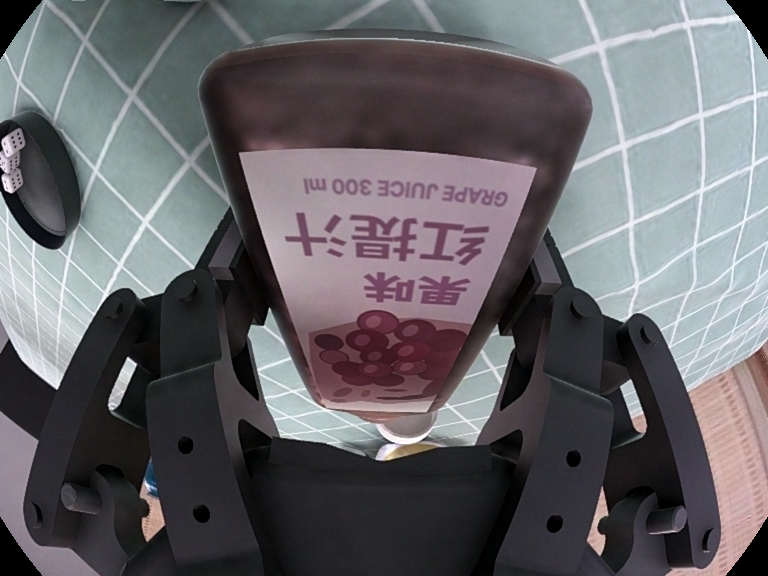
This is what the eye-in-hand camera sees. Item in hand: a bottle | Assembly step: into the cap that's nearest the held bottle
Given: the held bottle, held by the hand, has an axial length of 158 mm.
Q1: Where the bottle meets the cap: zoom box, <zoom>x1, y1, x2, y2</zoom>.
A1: <zoom>160, 110, 510, 460</zoom>
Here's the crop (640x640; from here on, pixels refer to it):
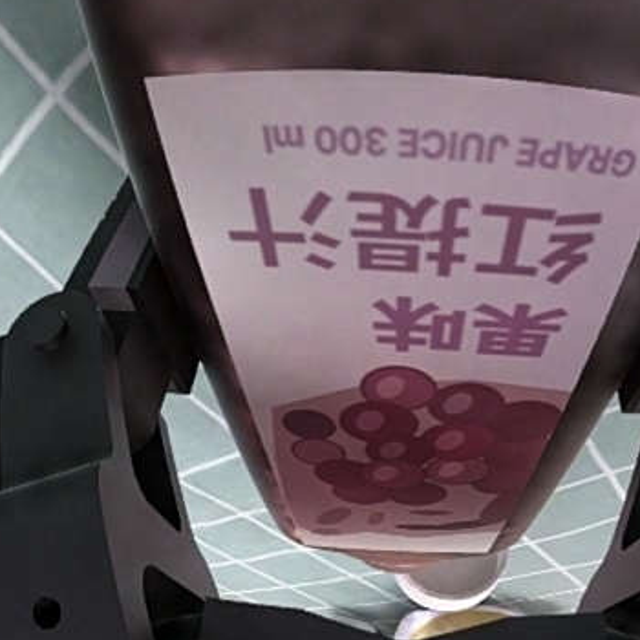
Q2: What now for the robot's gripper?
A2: Tilt the bottle's tail end 6.3° away from the camera, pivoting on its leading end. Move the bottle 17.9 mm right and 5.3 mm away from the camera. Then slide it straight in.
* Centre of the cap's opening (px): (450, 545)
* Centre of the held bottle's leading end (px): (398, 517)
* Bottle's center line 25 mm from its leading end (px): (400, 485)
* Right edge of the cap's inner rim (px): (503, 553)
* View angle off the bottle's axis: 19.6°
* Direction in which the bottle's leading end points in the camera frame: [-0.03, 0.63, 0.78]
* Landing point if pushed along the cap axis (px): (396, 550)
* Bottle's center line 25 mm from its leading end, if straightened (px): (402, 476)
